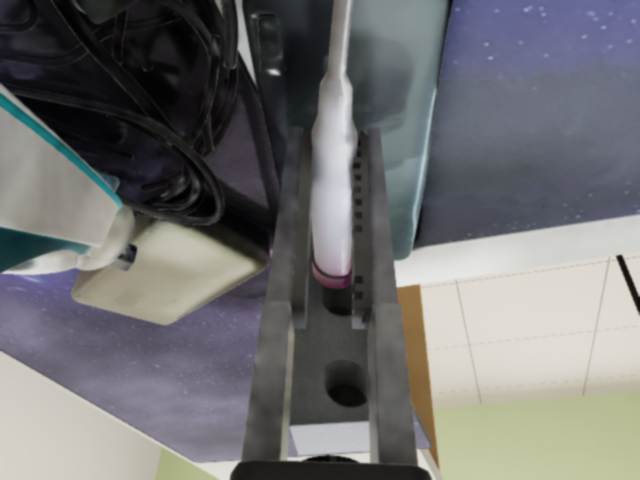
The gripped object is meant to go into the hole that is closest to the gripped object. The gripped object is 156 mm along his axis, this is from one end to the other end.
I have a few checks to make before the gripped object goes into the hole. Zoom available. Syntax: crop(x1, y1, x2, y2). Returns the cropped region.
crop(220, 150, 440, 370)
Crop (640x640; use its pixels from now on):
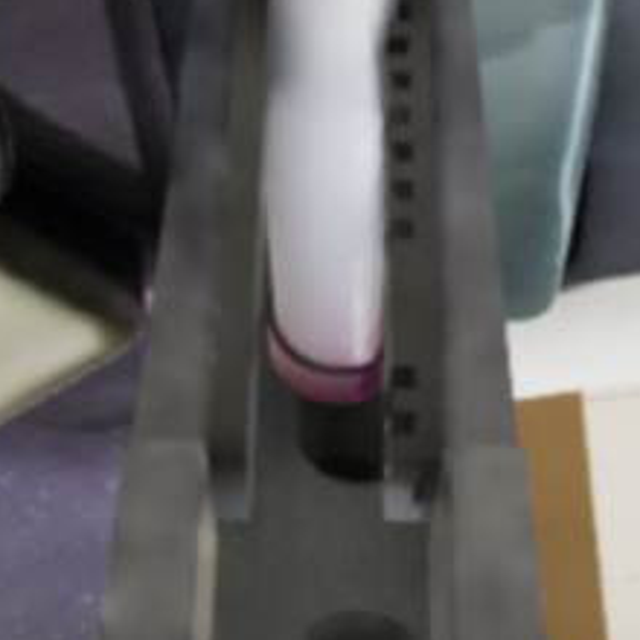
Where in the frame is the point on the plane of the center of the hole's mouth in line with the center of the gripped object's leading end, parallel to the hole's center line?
(332, 416)
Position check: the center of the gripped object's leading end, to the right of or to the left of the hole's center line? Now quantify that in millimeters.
Left, 2.2 mm
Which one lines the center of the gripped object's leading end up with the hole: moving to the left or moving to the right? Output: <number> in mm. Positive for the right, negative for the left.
2.2
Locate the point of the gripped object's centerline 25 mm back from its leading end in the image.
(332, 223)
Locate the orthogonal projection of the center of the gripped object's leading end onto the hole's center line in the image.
(346, 365)
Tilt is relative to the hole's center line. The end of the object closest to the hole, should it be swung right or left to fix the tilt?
It should be swung right.
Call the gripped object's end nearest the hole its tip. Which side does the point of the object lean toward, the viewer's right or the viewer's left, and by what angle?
The viewer's left, 4°
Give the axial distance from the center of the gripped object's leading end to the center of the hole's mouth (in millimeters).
14.2 mm
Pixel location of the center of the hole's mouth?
(350, 426)
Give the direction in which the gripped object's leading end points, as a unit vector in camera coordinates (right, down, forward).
[0.00, 0.63, 0.77]
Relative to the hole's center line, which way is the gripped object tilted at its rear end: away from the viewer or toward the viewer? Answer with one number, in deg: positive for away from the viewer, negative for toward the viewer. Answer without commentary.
1
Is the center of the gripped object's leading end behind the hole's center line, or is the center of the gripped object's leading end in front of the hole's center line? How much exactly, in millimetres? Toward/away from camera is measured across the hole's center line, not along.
Behind, 1.8 mm
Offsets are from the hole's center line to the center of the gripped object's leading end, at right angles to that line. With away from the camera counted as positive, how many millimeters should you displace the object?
-1.8 mm
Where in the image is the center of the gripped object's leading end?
(327, 354)
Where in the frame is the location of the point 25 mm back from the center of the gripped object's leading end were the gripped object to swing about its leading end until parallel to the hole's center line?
(318, 226)
